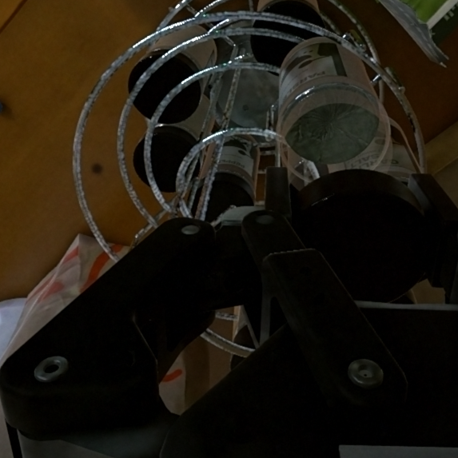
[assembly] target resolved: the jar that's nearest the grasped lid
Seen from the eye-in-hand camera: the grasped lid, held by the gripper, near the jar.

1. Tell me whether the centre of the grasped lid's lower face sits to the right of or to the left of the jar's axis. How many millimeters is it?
0.1 mm right
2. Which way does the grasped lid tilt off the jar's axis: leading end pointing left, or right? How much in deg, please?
0°
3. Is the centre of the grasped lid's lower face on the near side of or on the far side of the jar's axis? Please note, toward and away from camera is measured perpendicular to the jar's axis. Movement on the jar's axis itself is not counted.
Far side
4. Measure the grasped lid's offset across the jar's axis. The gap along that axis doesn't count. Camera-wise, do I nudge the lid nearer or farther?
nearer
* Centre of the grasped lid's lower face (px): [351, 230]
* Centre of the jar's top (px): [333, 138]
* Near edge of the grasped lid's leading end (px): [340, 169]
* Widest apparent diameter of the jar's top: 115 px
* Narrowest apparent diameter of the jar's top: 102 px
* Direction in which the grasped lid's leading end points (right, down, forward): [0.02, -0.49, 0.87]
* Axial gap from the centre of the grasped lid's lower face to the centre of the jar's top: 44.6 mm
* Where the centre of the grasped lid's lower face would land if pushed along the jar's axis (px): [338, 164]
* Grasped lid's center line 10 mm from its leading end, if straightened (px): [355, 249]
